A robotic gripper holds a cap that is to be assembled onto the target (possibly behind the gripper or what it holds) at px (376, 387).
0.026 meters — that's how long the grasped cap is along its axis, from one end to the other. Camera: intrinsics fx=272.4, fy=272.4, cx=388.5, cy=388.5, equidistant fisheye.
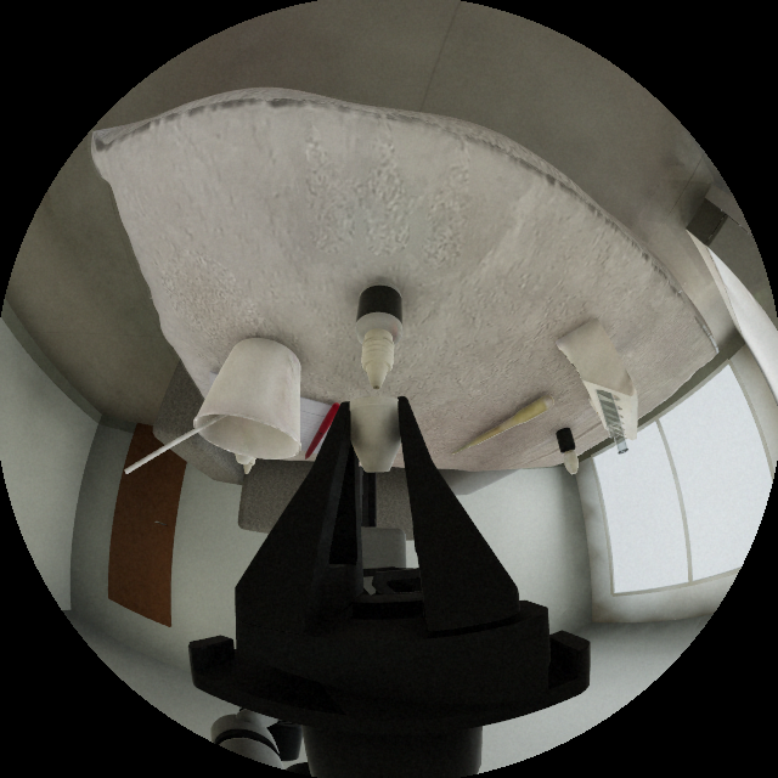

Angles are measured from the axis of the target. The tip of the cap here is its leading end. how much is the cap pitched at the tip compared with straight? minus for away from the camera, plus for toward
+14°
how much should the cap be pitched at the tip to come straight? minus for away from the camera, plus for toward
-14°
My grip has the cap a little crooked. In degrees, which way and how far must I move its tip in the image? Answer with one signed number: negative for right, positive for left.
-2°
